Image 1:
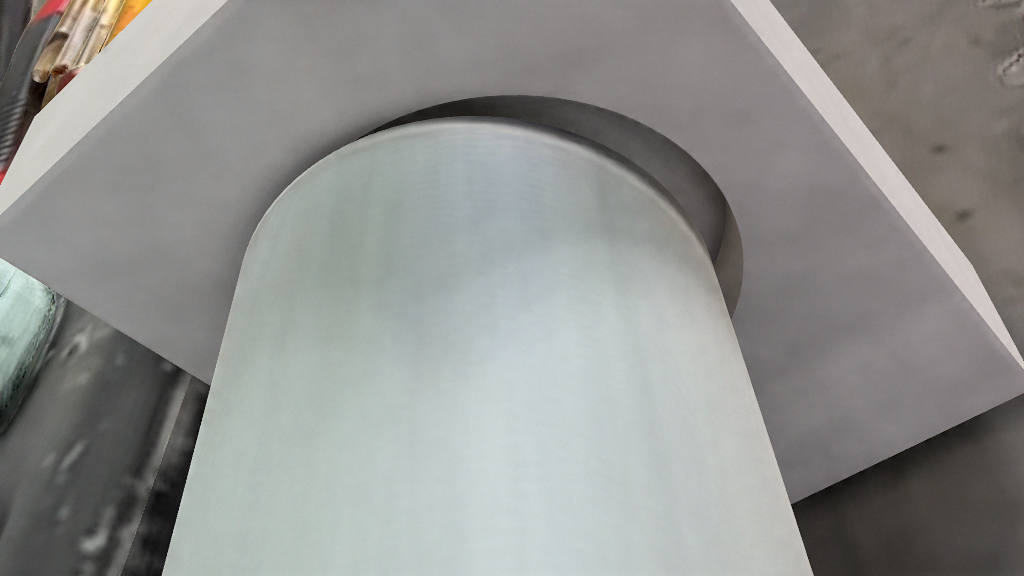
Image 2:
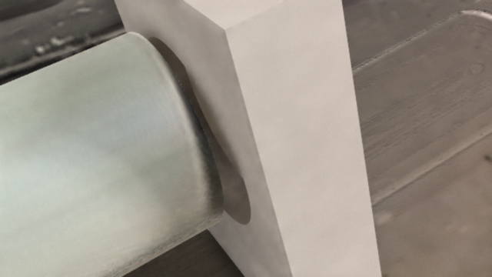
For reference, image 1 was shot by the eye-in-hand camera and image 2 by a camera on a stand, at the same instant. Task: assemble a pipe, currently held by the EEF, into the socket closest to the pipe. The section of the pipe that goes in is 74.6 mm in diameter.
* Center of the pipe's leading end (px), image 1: (479, 323)
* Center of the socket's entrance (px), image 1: (511, 293)
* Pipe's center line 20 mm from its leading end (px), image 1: (482, 413)
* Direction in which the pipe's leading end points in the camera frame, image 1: [-0.04, -0.61, 0.79]
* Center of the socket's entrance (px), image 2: (195, 133)
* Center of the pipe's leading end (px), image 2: (172, 129)
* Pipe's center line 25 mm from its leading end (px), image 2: (108, 159)
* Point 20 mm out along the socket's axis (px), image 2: (146, 158)
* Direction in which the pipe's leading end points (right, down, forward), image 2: [0.83, -0.43, 0.36]
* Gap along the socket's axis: 7 mm
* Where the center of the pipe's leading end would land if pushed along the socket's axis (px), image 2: (188, 120)
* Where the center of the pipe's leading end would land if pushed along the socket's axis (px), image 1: (478, 293)
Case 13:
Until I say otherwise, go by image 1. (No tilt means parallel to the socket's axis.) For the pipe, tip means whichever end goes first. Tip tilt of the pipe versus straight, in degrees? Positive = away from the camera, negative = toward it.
+5°
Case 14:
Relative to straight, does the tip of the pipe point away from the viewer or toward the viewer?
away
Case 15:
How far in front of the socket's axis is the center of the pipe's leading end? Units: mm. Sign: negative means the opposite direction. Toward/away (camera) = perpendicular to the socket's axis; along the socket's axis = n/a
0
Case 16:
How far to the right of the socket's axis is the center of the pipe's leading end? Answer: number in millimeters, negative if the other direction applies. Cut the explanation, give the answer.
-5
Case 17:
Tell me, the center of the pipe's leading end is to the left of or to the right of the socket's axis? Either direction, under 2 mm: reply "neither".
Left
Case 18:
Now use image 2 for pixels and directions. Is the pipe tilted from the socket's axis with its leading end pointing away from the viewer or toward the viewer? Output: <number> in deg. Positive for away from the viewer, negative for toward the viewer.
5
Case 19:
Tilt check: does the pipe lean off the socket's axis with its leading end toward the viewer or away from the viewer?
Away
